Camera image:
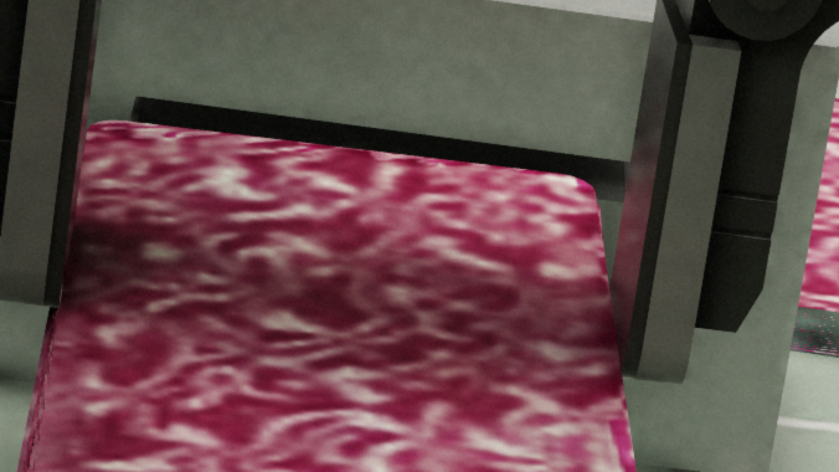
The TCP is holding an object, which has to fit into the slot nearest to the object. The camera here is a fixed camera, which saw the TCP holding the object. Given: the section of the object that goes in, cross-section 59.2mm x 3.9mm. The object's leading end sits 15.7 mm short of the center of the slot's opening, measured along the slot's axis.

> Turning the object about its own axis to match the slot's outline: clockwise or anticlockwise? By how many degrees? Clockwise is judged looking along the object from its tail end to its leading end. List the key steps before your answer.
Across its leading end, its midline runs from [104, 131] to [579, 191]
Matched to the slot, that would run from [104, 134] to [580, 189]
So it's rolled about 1° clockwise
Answer: Anticlockwise, 1°

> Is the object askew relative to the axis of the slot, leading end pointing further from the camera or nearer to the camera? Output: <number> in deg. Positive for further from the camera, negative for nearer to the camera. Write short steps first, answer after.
If it were straight, the object would be seen about 21° from end-on
It's seen about 24° from end-on
Its tail end leans 24 - 21 = 3° further from the camera, so its leading end points nearer to the camera
Answer: -3

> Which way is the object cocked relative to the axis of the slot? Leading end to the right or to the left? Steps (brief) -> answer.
Leading end at [344, 162]
50 mm back along its center line: [338, 361]
If it were straight, that would be at [319, 334]
The difference has a component of 22.8 px to the right
At about 9.79 px/mm, that's 22.8 / 9.79 = 2.3 mm
Its tail end leans asin(2.3 / 50) = 3° that way, so its leading end points to the left
Answer: Left

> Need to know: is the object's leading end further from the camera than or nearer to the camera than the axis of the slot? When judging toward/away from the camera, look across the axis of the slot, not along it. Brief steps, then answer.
Leading end at [344, 162], slot at [383, 149]
Gap along the axis ≈ 15.7 mm
Pushed straight in, it lands at [351, 115]
Its miss has a component of 29.8 px nearer to the camera
Scale that way ≈ 7.9 px/mm
Offset = 29.8 / 7.9 = 3.8 mm
Answer: Nearer

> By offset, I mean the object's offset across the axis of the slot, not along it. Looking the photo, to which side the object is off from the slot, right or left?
Left

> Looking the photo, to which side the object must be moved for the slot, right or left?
Right

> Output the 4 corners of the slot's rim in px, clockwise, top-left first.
[131, 95], [635, 162], [629, 203], [127, 136]

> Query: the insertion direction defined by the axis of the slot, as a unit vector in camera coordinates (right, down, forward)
[-0.02, -0.34, 0.94]

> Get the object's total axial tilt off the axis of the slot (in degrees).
4°
